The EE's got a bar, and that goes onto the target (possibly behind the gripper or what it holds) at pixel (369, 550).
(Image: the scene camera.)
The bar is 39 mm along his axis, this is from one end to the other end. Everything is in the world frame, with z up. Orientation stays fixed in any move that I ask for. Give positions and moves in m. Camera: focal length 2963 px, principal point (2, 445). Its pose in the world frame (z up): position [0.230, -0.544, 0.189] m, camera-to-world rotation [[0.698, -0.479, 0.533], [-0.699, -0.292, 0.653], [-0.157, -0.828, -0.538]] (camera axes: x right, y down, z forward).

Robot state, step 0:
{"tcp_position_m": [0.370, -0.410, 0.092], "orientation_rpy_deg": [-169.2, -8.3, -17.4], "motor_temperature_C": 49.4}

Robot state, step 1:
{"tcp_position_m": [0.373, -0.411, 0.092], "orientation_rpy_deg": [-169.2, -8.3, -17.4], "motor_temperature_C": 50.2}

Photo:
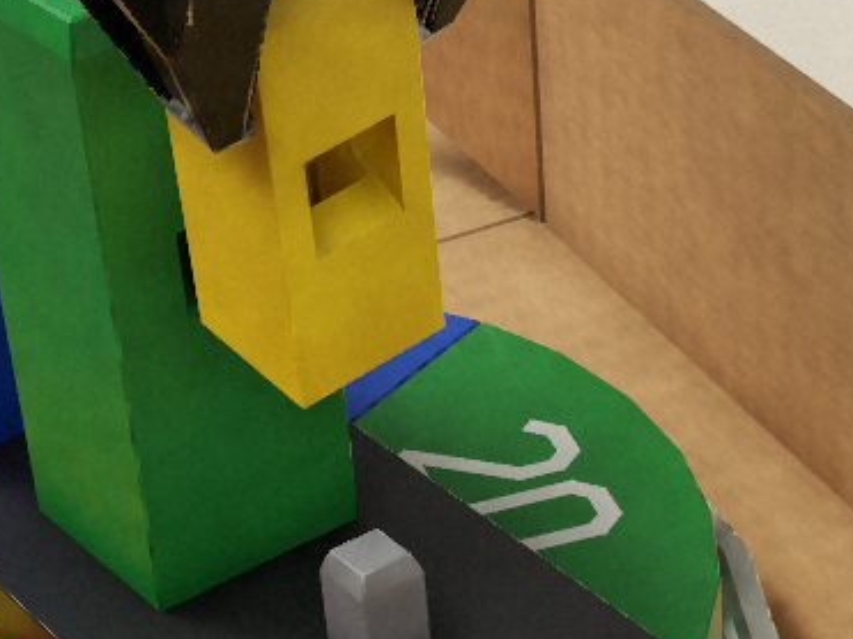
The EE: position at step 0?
[0.370, -0.410, 0.092]

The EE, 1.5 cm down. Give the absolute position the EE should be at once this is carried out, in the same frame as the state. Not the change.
[0.373, -0.411, 0.077]

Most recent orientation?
[-169.2, -8.3, -17.4]
